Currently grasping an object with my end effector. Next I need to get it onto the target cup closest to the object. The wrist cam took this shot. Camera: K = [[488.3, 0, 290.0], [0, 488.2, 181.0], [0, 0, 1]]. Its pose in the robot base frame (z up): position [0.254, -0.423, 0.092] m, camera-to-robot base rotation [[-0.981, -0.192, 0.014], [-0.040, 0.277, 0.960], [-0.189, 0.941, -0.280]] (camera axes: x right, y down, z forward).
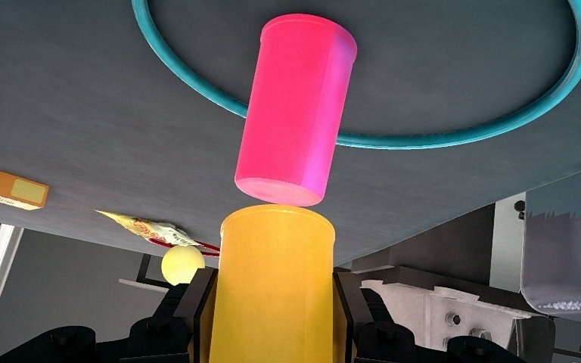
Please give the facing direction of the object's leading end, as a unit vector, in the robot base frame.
[0.13, 0.30, -0.95]

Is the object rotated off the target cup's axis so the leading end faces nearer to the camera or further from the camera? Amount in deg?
18° further

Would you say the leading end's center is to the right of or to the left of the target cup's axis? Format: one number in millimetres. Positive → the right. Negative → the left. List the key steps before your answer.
Leading end at (278, 233), target cup at (277, 194)
Gap along the axis ≈ 9.7 mm
Pushed straight on, it lands at (283, 204)
Its miss has a component of 7.7 px to the right
Scale that way ≈ 3.1 px/mm
Offset = 7.7 / 3.1 = 2.5 mm
Answer: 2.5

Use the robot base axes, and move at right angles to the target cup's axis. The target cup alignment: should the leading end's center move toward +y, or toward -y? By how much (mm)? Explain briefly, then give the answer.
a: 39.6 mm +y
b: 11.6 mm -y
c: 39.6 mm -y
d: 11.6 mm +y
Move to the right ≈ -2.5 mm, along [-1.00, 0.03, 0.00]
Move further from the camera ≈ -11.5 mm, along [0.03, 1.00, 0.00]
y: -2.5 × 0.03 + -11.5 × 1.0 = -11.6 mm
Answer: b

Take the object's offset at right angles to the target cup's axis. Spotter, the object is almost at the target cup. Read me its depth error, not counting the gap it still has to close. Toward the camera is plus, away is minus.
-11.5 mm

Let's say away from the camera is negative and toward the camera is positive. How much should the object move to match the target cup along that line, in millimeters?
+11.5 mm

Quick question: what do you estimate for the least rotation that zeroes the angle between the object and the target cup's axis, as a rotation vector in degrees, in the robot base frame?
[-17, 8, 0]

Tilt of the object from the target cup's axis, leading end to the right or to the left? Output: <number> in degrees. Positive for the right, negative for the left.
-7

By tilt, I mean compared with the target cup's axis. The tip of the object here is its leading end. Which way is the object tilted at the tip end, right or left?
Left

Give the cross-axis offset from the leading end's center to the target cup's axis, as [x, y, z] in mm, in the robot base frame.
[2.2, -11.6, 0.0]

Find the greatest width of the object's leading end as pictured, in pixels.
114

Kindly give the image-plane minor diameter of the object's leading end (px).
53
